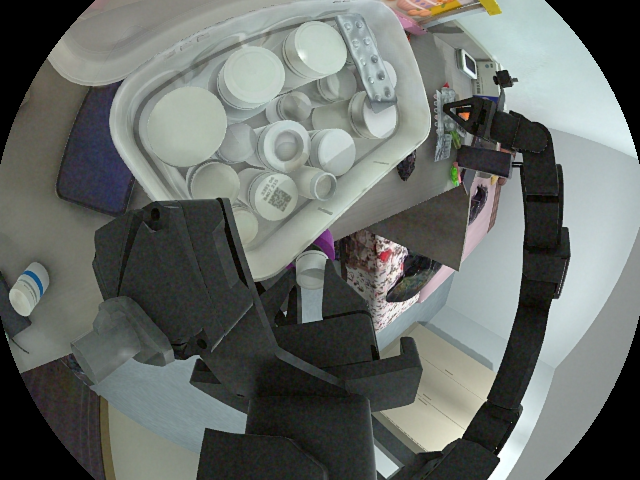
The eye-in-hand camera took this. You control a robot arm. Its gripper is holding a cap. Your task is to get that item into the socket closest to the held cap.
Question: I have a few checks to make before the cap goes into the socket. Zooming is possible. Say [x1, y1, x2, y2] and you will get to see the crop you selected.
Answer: [270, 210, 370, 310]
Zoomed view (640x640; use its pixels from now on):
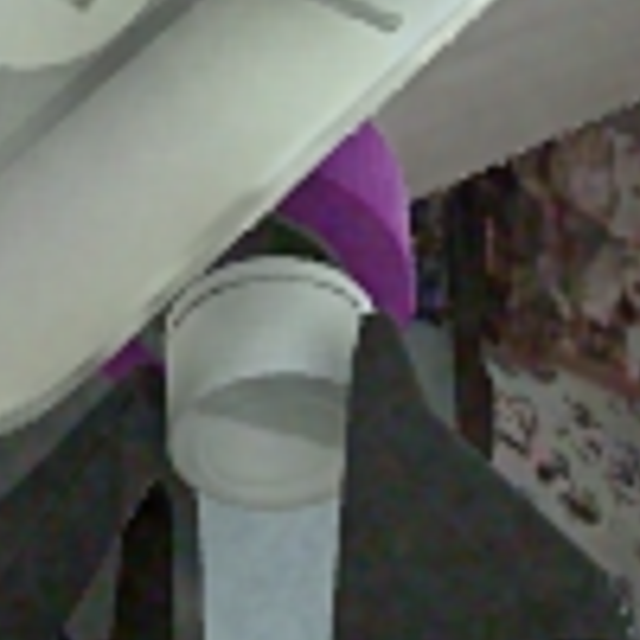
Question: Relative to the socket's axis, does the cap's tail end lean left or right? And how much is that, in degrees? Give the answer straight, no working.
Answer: 4.1° right
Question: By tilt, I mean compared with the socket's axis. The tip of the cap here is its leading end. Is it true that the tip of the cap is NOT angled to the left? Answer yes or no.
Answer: no
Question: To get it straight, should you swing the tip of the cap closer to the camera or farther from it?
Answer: farther
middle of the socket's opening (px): (236, 301)
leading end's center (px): (271, 335)
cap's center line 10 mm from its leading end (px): (275, 396)
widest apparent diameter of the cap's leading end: 212 px
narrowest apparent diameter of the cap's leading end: 147 px
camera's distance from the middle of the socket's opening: 18.4 cm
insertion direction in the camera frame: [-0.01, -0.58, 0.82]
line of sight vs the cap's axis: 46.2°
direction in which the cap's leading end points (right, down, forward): [-0.07, -0.65, 0.76]
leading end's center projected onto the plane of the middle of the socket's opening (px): (272, 301)
